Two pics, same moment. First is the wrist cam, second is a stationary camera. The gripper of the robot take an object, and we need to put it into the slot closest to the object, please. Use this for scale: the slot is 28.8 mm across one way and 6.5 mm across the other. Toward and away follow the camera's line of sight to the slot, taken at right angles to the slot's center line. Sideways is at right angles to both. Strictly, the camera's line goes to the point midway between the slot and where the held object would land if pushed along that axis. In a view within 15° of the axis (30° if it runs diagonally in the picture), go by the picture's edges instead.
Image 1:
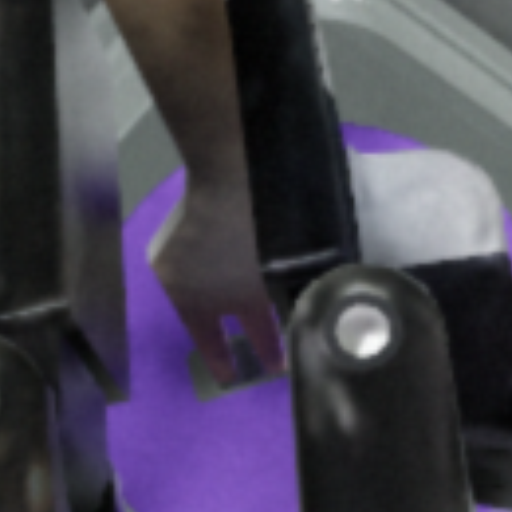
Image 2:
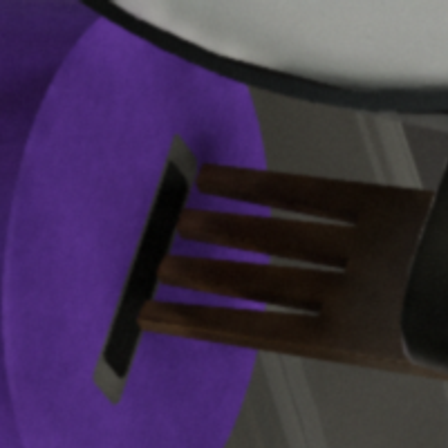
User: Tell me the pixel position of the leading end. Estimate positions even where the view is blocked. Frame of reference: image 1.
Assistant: (301, 359)
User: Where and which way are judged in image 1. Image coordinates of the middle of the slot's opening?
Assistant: (309, 339)
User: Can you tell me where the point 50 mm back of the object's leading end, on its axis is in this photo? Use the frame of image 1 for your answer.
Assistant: (243, 205)
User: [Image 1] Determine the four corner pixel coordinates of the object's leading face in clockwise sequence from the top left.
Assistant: (213, 364), (386, 333), (389, 353), (216, 384)
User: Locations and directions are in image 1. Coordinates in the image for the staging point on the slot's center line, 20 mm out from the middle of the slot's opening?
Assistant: (290, 297)
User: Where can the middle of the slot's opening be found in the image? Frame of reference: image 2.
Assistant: (146, 269)
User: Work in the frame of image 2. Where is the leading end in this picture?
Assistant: (171, 245)
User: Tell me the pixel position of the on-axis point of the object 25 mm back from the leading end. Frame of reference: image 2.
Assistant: (354, 272)
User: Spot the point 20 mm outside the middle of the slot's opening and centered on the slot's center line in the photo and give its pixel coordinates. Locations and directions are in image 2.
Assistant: (288, 281)
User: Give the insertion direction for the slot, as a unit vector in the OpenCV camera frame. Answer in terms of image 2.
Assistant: [-0.85, -0.10, 0.51]
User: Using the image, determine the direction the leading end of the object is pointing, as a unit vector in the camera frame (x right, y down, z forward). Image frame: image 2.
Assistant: [-0.88, -0.15, 0.46]
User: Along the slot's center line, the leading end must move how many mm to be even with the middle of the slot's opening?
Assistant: 4.5 mm
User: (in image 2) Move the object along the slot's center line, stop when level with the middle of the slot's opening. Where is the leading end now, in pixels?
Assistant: (139, 242)
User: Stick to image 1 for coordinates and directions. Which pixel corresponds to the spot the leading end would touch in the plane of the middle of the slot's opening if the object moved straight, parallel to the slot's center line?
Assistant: (305, 367)
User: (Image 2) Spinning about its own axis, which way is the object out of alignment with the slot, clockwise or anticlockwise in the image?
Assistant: It's out clockwise.
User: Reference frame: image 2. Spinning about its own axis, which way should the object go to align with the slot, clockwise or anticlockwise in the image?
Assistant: It should go anticlockwise.
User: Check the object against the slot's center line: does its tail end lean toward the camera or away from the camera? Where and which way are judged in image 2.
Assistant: Away
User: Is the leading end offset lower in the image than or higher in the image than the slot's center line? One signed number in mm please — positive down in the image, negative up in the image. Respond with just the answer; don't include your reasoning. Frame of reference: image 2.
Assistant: -3.2
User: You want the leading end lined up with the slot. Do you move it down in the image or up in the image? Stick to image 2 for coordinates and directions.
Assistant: Down
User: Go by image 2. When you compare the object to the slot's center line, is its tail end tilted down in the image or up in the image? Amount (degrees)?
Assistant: Down, 3.3°
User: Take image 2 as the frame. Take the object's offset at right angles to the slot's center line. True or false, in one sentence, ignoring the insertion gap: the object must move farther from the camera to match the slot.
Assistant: True, it must move farther from the camera.
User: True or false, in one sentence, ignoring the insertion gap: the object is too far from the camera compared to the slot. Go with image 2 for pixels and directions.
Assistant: False, it is not too far from the camera.
